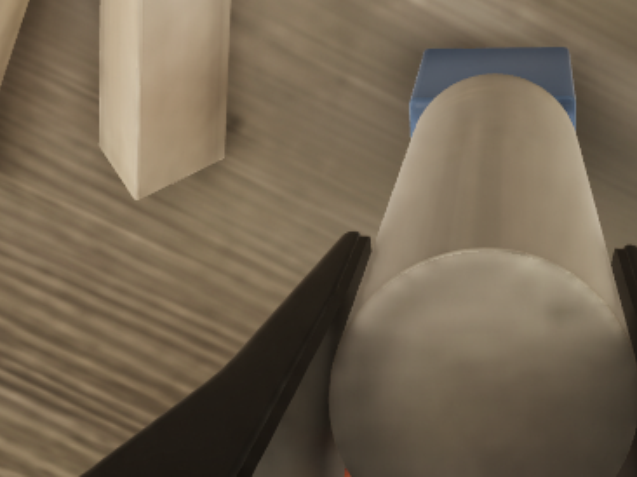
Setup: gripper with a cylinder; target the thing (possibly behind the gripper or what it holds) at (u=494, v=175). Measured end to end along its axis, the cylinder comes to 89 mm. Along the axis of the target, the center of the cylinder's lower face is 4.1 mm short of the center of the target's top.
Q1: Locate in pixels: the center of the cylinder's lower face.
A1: [494, 156]
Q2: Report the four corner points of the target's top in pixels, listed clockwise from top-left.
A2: [408, 100], [576, 98], [576, 248], [413, 250]
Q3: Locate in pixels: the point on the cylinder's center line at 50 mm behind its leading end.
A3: [490, 257]
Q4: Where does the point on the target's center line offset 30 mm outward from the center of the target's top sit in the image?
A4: [489, 259]
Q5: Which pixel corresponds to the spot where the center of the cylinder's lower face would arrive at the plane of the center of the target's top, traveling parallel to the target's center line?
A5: [495, 147]
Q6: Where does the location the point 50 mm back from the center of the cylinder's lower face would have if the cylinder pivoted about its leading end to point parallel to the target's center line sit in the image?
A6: [485, 313]
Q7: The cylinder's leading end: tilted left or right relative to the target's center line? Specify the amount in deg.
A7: 0°
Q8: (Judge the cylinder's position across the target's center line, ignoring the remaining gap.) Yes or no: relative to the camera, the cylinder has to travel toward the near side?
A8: No
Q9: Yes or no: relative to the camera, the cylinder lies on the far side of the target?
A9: No
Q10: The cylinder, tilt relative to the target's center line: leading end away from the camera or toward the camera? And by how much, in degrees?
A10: away, 9°
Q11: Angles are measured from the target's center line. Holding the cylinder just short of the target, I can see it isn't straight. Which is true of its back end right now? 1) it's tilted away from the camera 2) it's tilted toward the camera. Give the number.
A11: 2
